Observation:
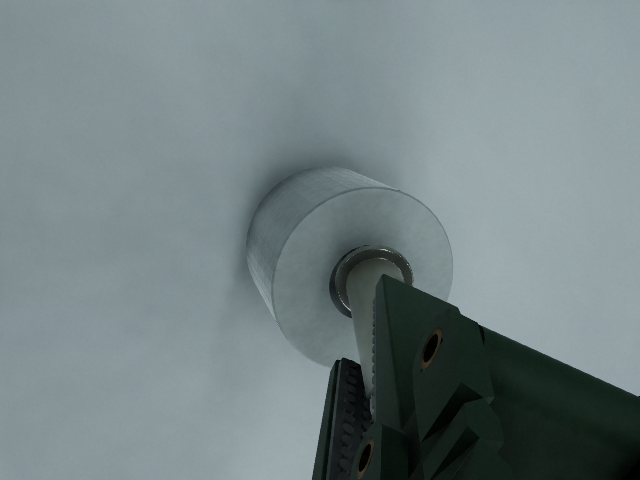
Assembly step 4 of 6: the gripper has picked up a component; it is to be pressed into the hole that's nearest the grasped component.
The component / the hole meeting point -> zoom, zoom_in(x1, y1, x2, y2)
zoom_in(310, 180, 490, 360)
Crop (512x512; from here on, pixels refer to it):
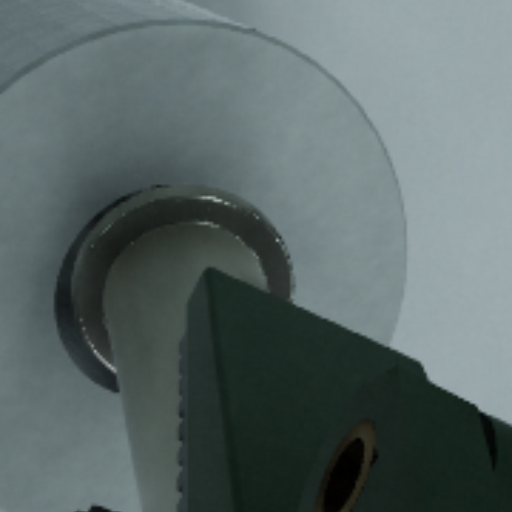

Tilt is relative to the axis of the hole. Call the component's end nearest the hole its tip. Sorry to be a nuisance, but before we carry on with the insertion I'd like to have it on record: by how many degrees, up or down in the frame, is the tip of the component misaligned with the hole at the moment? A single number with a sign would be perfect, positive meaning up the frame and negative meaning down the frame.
+8°

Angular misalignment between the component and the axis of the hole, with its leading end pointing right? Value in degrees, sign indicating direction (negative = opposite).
14

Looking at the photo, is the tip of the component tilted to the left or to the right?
To the right.

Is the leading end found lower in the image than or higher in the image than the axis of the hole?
Higher

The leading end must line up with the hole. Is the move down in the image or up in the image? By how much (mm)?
Down, 5 mm

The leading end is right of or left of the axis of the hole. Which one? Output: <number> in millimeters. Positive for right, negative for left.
-2
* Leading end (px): (180, 283)
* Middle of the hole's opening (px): (161, 293)
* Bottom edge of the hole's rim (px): (159, 397)
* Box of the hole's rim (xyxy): [55, 184, 264, 398]
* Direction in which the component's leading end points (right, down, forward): [-0.04, -0.39, 0.92]
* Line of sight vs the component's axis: 28°
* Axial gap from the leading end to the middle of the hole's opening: 11 mm
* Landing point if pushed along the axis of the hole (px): (148, 256)
